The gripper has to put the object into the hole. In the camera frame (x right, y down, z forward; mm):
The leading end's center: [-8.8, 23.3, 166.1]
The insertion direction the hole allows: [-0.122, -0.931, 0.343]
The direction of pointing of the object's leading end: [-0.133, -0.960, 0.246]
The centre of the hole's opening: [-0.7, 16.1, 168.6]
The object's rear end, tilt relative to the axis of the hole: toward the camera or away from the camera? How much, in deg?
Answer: Away, 6°
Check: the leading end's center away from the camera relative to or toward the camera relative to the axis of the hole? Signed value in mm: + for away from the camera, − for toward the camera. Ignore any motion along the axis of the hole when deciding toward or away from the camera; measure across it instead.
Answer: 0.1
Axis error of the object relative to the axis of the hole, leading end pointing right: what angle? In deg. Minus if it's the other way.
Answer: -1
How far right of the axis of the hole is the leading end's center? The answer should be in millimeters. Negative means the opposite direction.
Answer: -9.0
